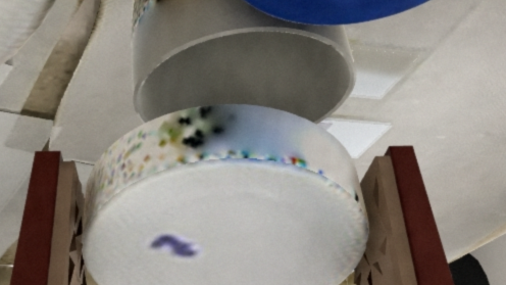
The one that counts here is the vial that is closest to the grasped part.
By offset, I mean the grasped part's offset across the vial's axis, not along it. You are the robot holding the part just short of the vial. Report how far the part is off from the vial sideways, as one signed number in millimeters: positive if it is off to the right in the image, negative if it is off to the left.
-6.1 mm
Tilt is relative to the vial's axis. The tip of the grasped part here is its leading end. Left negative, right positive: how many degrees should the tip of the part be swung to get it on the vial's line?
-2°
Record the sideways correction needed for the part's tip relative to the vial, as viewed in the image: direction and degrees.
Left, 2°
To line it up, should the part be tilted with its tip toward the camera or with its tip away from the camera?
Tilt it 14° with its tip toward the camera.
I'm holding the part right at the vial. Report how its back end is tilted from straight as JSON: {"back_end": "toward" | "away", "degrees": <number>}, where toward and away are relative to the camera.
{"back_end": "toward", "degrees": 14}
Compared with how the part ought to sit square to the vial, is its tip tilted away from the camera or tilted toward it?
Away from the camera
